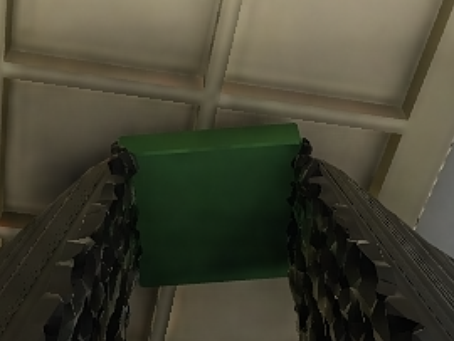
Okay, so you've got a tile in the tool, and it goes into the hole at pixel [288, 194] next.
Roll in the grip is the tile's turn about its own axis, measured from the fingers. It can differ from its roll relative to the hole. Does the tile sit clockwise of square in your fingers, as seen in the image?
No

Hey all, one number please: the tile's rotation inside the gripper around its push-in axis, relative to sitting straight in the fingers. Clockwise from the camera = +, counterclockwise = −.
-6°

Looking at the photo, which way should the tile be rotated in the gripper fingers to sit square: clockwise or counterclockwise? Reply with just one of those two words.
clockwise

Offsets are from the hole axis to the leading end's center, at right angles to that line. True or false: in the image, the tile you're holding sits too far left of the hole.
True

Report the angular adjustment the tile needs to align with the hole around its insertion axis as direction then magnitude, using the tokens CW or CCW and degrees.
CW 15

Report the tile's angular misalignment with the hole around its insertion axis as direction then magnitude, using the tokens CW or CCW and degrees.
CCW 15
